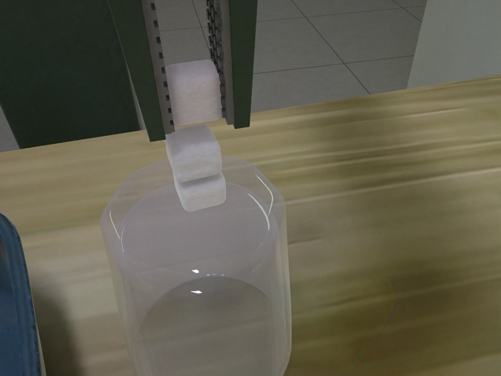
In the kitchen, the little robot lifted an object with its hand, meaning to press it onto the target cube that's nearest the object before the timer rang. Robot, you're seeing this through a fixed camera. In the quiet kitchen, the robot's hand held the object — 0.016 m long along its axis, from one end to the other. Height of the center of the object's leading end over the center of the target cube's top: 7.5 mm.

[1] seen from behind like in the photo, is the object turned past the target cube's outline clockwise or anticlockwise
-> clockwise
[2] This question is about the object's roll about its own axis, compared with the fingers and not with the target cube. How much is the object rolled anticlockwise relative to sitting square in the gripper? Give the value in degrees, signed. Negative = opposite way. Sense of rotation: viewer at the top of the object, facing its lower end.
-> 0.5
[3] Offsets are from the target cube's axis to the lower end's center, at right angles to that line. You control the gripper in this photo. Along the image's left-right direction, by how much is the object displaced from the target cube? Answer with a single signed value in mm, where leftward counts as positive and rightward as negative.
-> -2.2 mm
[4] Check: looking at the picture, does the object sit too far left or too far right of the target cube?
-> Too far right
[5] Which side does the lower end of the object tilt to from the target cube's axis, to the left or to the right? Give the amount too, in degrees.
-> Right, 0.2 deg
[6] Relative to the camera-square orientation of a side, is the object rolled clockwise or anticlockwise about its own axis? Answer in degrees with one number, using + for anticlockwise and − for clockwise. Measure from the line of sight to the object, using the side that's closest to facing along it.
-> 5.6
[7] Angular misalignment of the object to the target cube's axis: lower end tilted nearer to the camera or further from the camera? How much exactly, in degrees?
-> Further, 0.7 deg
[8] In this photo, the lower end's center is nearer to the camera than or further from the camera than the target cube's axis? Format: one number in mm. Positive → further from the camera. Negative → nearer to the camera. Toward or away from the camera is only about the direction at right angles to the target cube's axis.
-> 0.8
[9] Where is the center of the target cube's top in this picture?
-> x=191, y=137
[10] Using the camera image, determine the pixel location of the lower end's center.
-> x=195, y=115
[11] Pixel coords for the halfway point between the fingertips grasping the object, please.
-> x=194, y=104
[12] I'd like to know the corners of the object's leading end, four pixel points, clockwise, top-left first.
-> x=169, y=109, x=215, y=102, x=223, y=122, x=173, y=129
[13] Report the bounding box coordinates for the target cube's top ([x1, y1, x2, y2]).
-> [164, 120, 219, 155]
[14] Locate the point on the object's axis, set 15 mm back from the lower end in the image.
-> x=190, y=72
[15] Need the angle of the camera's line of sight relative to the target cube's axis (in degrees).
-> 55.4 deg
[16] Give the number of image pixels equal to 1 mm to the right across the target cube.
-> 3.1
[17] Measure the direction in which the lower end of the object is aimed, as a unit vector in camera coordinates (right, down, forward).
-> [0.01, 0.74, 0.67]
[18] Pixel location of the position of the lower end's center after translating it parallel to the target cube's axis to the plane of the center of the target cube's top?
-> x=197, y=134
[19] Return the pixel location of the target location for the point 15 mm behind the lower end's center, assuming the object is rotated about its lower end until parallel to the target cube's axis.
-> x=191, y=72
